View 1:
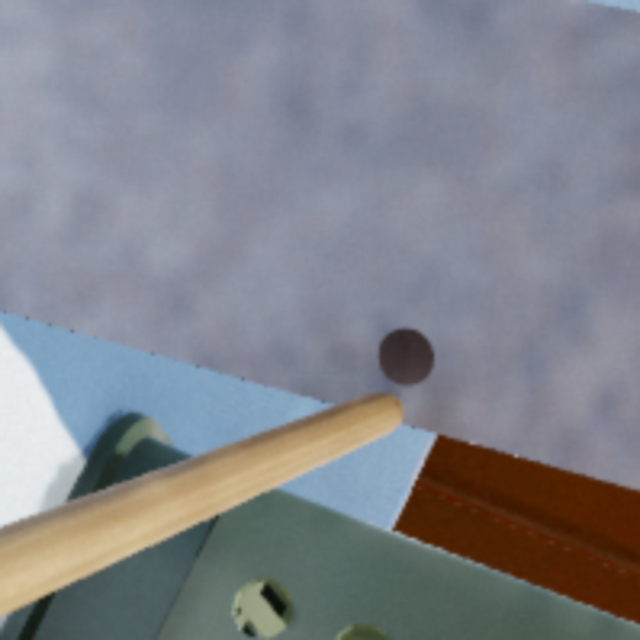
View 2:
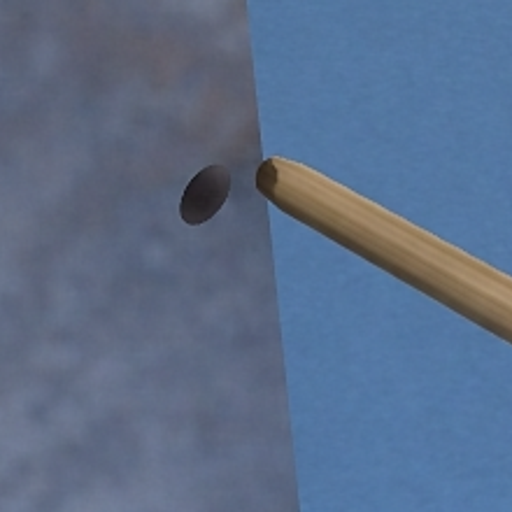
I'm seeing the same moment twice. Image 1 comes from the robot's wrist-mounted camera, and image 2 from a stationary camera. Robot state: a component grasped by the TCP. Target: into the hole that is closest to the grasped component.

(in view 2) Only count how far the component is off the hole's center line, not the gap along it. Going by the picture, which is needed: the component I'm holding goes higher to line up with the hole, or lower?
lower
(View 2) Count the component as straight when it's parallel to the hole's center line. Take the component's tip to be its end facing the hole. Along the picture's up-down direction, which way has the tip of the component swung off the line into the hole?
Downward
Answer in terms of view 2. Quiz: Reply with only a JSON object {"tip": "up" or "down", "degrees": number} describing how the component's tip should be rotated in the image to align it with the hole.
{"tip": "up", "degrees": 5}
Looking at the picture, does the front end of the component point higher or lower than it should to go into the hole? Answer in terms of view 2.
lower
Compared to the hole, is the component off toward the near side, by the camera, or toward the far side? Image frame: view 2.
Toward the far side, 3 mm.
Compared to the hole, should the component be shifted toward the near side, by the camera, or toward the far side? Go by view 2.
Toward the near side, 3 mm.
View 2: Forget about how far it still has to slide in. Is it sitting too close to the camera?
No
